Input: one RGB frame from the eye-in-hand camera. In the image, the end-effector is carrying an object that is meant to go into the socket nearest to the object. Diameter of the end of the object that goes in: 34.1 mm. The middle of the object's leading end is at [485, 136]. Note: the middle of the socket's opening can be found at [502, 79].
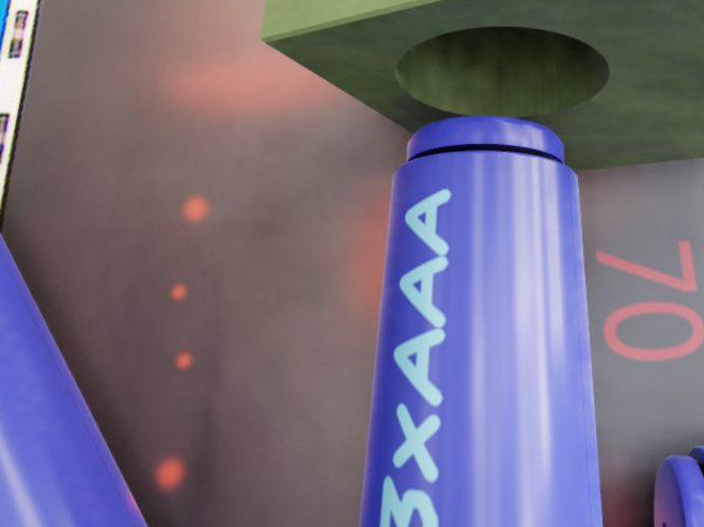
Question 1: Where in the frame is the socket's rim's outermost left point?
[396, 78]
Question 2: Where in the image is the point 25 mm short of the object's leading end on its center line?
[484, 277]
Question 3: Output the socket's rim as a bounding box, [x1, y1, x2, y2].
[395, 26, 609, 117]
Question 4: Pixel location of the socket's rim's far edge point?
[500, 117]
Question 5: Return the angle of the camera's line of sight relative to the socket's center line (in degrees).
65
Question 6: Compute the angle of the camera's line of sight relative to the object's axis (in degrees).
71
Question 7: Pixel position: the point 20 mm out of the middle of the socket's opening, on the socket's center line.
[501, 193]
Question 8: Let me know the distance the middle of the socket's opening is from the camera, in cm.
10.5 cm
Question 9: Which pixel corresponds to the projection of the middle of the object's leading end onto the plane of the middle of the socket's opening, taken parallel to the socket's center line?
[486, 99]
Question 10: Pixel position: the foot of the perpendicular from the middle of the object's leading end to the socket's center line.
[501, 119]
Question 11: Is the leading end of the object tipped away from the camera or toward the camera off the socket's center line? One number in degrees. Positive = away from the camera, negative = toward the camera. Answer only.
0
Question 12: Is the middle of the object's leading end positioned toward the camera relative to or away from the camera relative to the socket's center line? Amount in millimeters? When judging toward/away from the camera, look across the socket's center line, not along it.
8.5 mm away
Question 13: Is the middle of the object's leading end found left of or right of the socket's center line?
left
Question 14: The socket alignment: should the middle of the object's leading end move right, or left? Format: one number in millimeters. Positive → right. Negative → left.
2.8
